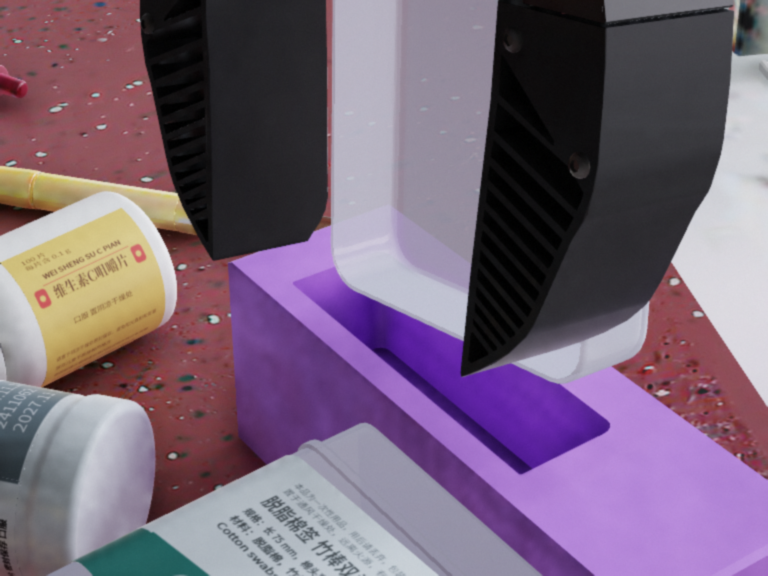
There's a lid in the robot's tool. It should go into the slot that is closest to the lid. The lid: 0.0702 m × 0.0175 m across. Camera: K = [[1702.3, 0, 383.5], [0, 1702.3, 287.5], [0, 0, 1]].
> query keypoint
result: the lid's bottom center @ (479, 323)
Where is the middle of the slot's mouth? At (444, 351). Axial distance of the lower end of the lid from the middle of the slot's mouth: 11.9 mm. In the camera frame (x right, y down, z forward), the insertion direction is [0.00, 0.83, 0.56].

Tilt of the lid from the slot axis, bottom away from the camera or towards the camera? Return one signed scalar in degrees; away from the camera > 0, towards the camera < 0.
-13
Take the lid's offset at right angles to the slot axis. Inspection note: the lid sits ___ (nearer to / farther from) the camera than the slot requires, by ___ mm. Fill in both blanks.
Nearer to, 7.2 mm
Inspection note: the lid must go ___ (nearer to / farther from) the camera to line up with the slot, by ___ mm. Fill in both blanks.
Farther from, 7.2 mm
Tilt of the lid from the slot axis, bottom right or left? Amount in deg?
0°
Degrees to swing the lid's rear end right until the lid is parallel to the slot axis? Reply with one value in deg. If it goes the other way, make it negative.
0
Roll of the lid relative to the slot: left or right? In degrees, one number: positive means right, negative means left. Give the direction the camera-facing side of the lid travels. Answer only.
4
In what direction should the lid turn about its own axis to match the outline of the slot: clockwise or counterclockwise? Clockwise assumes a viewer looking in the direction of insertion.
Clockwise
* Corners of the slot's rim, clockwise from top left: (291, 282), (381, 248), (617, 428), (519, 474)
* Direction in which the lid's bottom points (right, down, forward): [-0.02, 0.93, 0.36]
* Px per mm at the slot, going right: 5.1
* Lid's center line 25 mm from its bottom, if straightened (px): (483, 210)
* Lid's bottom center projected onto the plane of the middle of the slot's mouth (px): (477, 374)
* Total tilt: 13°
